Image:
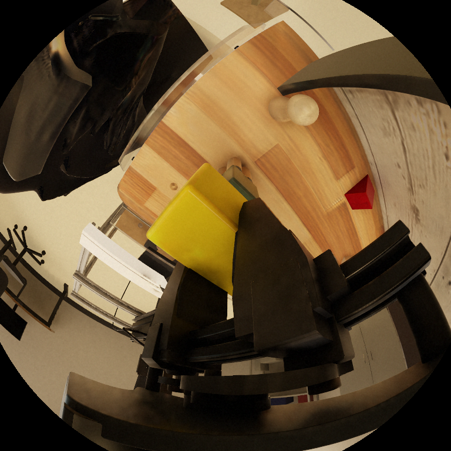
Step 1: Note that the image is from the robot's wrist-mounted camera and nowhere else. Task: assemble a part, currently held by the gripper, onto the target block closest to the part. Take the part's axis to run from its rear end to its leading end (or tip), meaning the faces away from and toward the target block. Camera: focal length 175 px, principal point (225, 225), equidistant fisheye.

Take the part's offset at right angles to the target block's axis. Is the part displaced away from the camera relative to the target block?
No
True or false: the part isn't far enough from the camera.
True
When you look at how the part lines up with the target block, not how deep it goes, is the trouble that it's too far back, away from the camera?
No
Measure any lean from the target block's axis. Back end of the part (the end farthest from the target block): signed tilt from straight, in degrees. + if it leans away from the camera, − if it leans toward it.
-3.1°
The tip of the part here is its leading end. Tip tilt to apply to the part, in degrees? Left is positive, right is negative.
+3.1°
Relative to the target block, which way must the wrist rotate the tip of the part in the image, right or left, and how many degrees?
Left, 3.1 degrees
